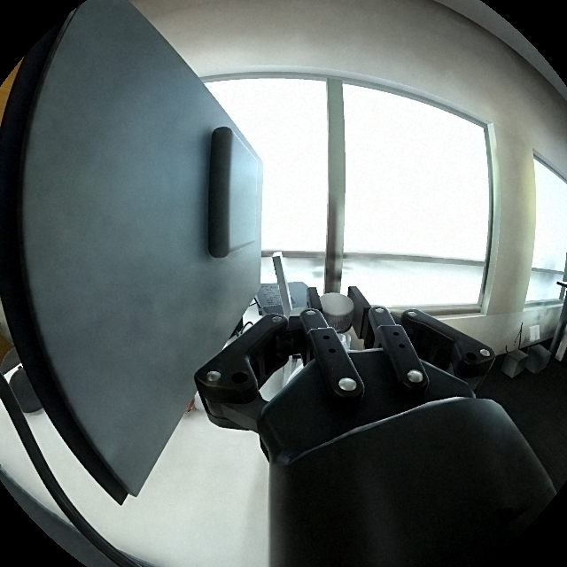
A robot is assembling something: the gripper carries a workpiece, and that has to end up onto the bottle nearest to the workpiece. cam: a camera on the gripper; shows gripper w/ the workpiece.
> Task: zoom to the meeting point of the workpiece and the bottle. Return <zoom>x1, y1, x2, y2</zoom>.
<zoom>270, 270, 370, 370</zoom>
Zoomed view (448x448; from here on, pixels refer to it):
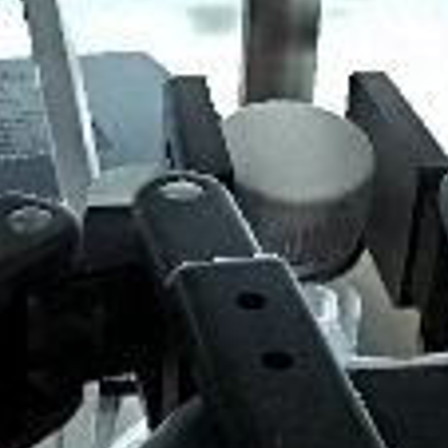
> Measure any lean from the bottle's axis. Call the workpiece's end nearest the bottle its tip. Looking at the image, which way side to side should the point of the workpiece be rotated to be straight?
Right
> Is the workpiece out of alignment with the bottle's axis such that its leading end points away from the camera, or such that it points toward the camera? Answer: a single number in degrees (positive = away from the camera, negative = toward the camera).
18
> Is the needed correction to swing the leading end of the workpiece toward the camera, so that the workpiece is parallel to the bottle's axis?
yes
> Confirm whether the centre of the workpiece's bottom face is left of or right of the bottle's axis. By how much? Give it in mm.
right, 0.1 mm
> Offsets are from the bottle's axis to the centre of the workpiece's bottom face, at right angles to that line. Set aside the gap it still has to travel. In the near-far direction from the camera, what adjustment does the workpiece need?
Move it nearer the camera.
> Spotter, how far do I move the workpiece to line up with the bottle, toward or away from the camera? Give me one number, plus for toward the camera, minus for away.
+4.9 mm
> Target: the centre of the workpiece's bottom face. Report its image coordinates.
(281, 229)
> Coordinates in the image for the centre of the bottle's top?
(273, 299)
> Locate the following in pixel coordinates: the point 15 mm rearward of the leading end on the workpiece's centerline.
(292, 153)
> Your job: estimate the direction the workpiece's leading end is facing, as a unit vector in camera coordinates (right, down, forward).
[0.01, 0.85, 0.53]
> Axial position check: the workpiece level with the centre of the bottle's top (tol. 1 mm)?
no
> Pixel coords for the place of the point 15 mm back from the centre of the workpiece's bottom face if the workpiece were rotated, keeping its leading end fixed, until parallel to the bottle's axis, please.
(289, 139)
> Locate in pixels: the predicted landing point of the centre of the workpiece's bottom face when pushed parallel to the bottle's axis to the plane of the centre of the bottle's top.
(275, 286)
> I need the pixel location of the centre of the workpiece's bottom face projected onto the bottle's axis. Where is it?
(279, 241)
